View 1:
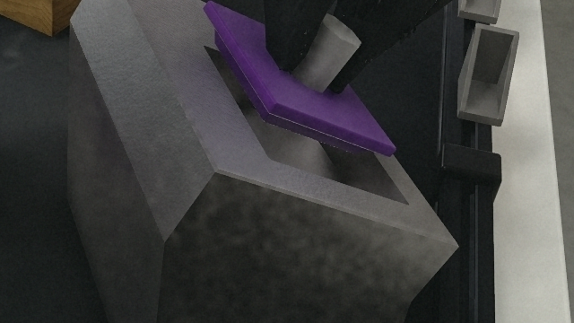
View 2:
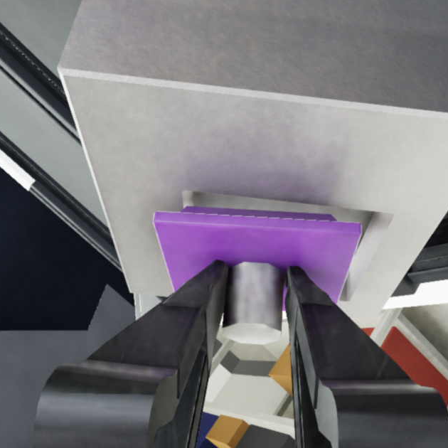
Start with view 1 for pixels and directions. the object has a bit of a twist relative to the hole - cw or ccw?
ccw

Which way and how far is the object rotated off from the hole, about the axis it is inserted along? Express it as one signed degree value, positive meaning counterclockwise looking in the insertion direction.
+3.3°

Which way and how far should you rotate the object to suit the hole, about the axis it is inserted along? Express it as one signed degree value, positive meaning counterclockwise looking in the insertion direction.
-3.3°

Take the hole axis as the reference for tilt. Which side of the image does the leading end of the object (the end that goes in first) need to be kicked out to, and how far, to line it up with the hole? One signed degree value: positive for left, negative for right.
-1.8°

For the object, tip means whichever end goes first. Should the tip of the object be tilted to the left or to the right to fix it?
The tip should be tilted to the right.

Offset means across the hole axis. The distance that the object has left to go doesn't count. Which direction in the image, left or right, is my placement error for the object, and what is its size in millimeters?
Left, 10.0 mm

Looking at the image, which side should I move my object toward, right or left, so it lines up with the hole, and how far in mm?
Right, 10.0 mm

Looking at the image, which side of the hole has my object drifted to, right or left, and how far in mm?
Left, 10.0 mm

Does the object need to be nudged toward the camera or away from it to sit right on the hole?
Toward it
